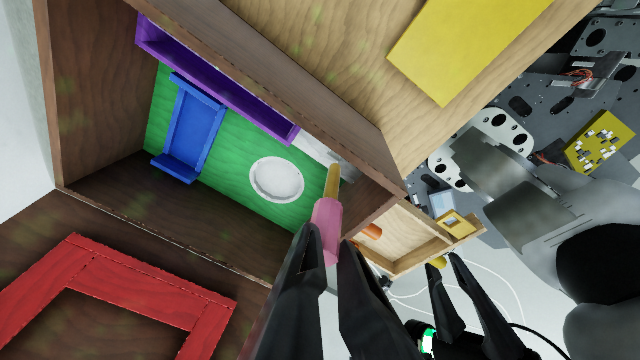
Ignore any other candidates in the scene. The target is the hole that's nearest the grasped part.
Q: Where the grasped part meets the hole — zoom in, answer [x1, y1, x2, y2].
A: [300, 120, 400, 220]
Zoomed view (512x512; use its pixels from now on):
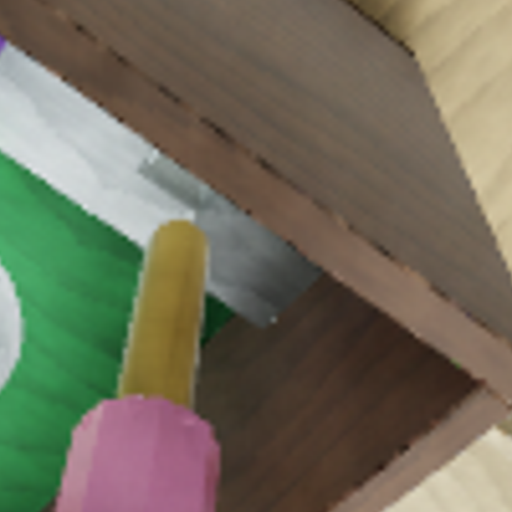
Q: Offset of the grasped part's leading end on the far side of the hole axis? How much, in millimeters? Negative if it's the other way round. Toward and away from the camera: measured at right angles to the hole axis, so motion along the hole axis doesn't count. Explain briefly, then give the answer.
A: Leading end at (181, 229), hole at (194, 164)
Gap along the axis ≈ 10.8 mm
Pushed straight in, it lands at (185, 183)
Its miss has a component of 19.1 px to the far side
Scale that way ≈ 8.29 px/mm
Offset = 19.1 / 8.29 = 2.3 mm
Final answer: 2.3
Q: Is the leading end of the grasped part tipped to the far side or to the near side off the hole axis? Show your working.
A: If it were straight, the grasped part would be seen about 28° from end-on
It's seen about 36° from end-on
Its back end leans 36 - 28 = 8° to the far side, so its leading end points to the near side
Final answer: Near side
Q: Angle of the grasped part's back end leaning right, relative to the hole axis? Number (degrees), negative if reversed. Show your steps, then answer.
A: Leading end at (181, 229)
30 mm back along its center line: (146, 450)
If it were straight, that would be at (164, 414)
The difference has a component of 15.6 px left
At about 12.75 px/mm, that's 15.6 / 12.75 = 1.2 mm
Its back end leans asin(1.2 / 30) = 2° that way, so its leading end points right
Final answer: -2
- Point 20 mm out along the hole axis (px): (187, 255)
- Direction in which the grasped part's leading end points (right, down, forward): [0.15, -0.64, 0.75]
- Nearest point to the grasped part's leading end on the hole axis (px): (190, 210)
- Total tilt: 8 deg
